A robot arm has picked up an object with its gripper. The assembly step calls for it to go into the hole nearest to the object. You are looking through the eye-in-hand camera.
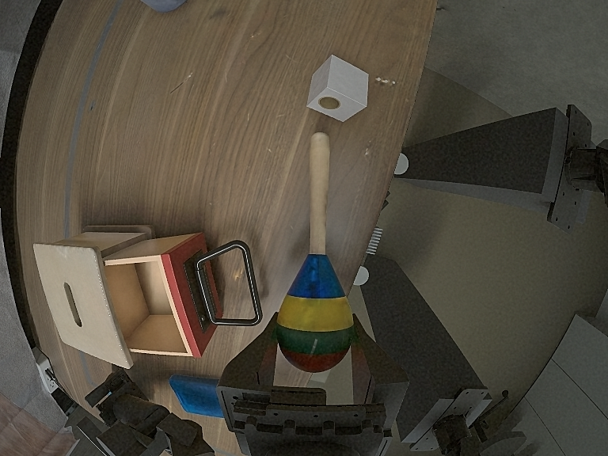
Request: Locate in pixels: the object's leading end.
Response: (320, 134)
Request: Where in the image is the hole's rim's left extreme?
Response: (319, 101)
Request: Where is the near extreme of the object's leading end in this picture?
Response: (320, 131)
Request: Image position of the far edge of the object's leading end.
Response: (319, 138)
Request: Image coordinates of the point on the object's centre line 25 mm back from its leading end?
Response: (319, 161)
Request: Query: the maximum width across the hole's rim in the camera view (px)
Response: 20
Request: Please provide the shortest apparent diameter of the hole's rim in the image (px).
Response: 11
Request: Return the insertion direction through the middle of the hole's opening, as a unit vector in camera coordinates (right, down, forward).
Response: [0.15, -0.98, 0.13]
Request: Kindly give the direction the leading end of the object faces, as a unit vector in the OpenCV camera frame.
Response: [0.03, -0.99, 0.13]
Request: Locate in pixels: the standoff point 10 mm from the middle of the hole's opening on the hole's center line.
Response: (327, 112)
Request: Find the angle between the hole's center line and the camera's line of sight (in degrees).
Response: 54.4
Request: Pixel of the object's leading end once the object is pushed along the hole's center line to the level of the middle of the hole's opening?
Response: (324, 104)
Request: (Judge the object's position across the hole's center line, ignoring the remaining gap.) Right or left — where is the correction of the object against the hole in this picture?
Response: Right
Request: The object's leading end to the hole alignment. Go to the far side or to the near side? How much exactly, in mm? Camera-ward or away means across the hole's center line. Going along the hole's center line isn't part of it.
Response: 3 mm to the near side
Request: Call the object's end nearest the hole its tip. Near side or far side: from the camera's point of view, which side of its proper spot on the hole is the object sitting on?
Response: Far side
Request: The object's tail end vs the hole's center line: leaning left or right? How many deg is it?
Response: 6.9 degrees right
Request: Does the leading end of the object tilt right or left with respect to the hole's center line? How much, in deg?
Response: 6.9 degrees left
